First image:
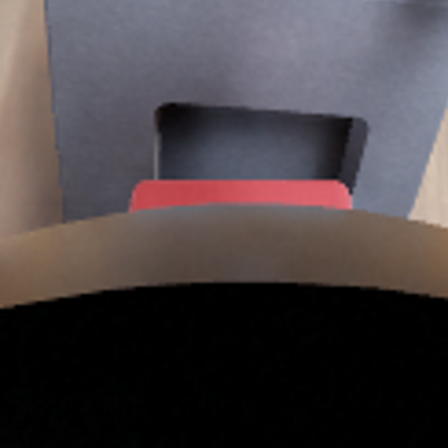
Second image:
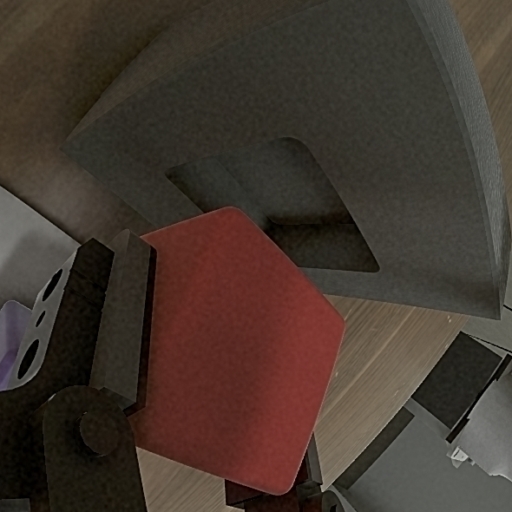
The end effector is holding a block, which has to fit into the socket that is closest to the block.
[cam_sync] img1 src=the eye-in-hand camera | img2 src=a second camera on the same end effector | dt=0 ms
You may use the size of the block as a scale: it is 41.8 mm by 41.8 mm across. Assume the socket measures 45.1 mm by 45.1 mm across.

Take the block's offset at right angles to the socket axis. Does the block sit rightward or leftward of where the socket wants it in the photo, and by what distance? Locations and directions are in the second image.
Leftward, 2.2 mm
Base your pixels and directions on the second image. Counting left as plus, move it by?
-2.2 mm
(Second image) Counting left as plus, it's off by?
2.2 mm
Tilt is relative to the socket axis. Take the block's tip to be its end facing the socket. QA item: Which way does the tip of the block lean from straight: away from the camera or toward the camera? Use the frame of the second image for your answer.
The tip leans 5° away from the camera.
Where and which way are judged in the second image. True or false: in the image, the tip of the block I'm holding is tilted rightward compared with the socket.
False
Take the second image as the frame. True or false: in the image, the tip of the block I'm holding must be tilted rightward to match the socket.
True
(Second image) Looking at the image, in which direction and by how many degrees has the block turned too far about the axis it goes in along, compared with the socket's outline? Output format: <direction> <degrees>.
counterclockwise 5
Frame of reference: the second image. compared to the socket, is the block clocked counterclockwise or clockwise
counterclockwise
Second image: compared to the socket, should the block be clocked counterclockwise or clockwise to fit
clockwise
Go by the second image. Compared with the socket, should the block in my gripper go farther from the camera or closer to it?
It should go farther from the camera.
